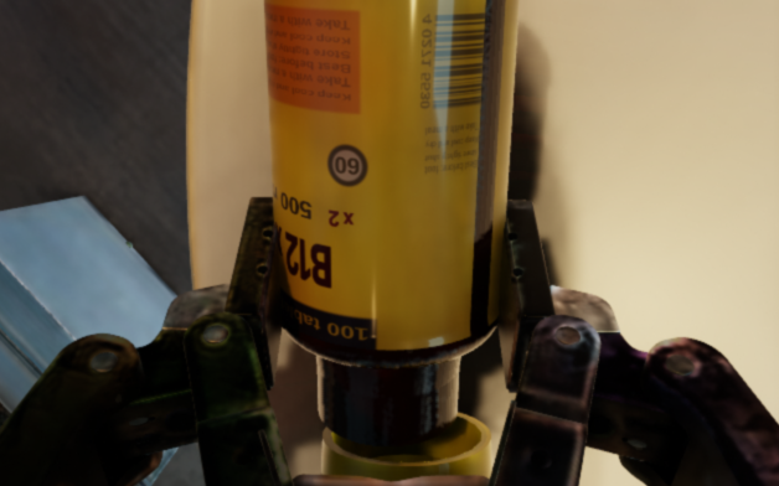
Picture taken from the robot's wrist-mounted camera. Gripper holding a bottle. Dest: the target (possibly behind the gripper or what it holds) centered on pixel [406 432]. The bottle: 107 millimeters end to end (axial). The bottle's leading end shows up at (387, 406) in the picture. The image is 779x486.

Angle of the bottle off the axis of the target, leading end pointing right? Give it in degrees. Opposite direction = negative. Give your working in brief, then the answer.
Leading end at (387, 406)
50 mm back along its center line: (389, 204)
If it were straight, that would be at (386, 194)
The difference has a component of 3.3 px right
At about 4.53 px/mm, that's 3.3 / 4.53 = 0.7 mm
Its tail end leans asin(0.7 / 50) = 1° that way, so its leading end points left
Final answer: -1

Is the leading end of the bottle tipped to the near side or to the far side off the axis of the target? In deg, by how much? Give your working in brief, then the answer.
If it were straight, the bottle would be seen about 71° from end-on
It's seen about 58° from end-on
Its tail end leans 71 - 58 = 13° to the near side, so its leading end points to the far side
Final answer: 13° to the far side
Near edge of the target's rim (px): (407, 462)
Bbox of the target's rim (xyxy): [331, 408, 481, 462]
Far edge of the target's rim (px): (405, 408)
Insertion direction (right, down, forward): [0.01, 0.99, 0.13]
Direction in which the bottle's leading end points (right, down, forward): [-0.01, 0.93, 0.36]
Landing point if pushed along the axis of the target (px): (387, 434)
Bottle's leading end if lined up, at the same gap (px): (406, 405)
